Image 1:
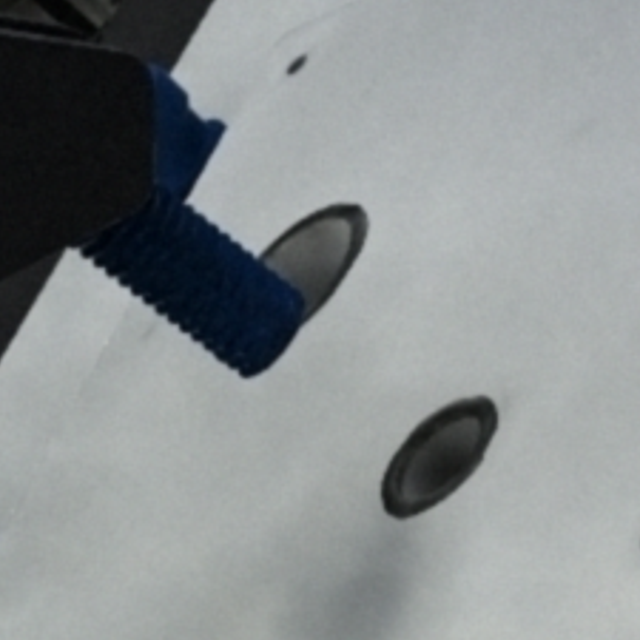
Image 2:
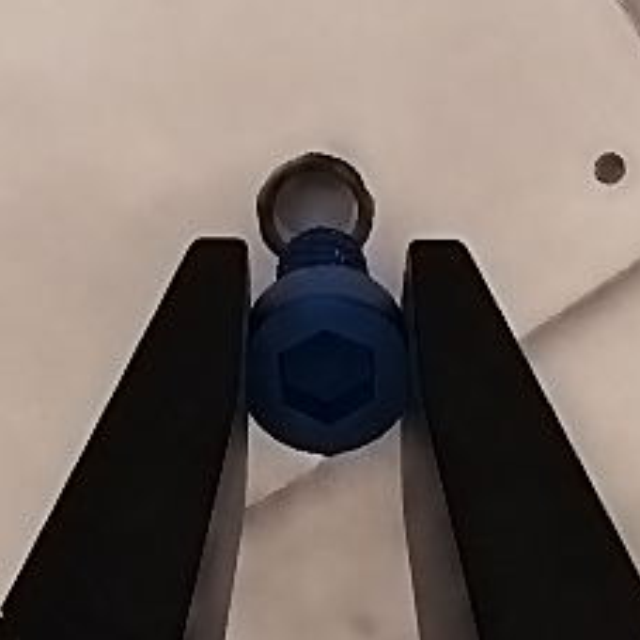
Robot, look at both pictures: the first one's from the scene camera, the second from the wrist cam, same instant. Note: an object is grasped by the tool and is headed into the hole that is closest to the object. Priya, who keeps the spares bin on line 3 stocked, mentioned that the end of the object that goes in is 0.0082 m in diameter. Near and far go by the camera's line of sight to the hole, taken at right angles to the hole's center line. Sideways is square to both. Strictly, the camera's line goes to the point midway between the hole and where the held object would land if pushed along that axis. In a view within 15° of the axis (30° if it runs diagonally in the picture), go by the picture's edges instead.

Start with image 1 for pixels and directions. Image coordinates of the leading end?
x=272, y=334
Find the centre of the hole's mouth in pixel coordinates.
x=437, y=455
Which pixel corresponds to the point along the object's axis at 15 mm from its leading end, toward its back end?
x=129, y=225
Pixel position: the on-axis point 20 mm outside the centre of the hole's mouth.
x=277, y=302
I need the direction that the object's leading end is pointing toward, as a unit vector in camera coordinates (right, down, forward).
[0.72, 0.56, 0.41]
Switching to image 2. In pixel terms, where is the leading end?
x=322, y=268
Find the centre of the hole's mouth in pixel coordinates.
x=315, y=213
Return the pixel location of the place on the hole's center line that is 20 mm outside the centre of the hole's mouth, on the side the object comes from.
x=316, y=247
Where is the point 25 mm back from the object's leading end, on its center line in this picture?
x=326, y=364
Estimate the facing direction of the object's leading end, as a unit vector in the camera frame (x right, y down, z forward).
[0.03, -0.11, 0.99]
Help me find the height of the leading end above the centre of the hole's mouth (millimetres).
18.7 mm
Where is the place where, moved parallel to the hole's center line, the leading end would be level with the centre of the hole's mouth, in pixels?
x=319, y=233
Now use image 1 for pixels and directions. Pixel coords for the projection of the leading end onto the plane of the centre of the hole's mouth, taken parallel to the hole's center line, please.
x=422, y=476
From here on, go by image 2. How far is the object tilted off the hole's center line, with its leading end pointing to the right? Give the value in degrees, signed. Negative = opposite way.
0
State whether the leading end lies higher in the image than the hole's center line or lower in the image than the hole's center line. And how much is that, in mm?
lower, 2.2 mm
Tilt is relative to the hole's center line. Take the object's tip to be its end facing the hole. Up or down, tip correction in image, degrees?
Down 5°
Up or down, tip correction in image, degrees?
Down 5°
